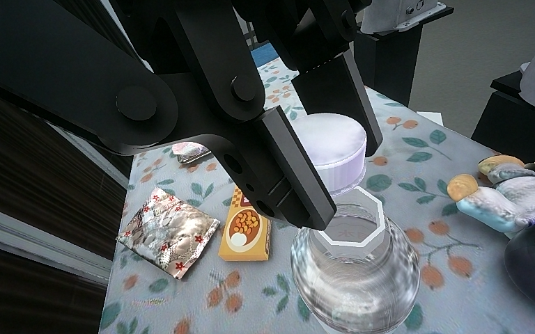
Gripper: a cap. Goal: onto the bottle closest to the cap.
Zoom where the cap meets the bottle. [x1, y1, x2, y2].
[240, 90, 430, 280]
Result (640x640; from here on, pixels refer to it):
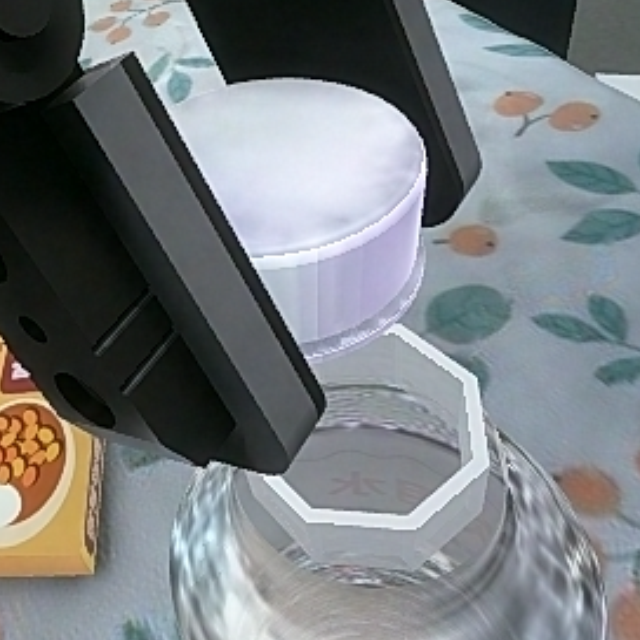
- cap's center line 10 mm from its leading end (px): [259, 184]
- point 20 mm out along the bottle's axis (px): [345, 297]
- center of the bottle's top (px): [356, 414]
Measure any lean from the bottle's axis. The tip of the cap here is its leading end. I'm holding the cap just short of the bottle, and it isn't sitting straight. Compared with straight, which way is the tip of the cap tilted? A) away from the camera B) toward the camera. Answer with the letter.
B
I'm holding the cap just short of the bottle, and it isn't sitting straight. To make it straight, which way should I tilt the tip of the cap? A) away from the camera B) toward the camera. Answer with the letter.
A
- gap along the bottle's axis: 12 mm
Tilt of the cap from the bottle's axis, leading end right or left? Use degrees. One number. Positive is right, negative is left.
-4
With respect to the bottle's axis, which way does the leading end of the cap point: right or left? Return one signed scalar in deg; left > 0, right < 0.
4
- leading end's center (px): [265, 257]
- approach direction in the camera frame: [0.29, 0.66, 0.69]
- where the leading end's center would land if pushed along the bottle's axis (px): [279, 325]
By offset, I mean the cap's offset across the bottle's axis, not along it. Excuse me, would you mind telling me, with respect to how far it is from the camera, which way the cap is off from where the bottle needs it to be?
Too far from the camera
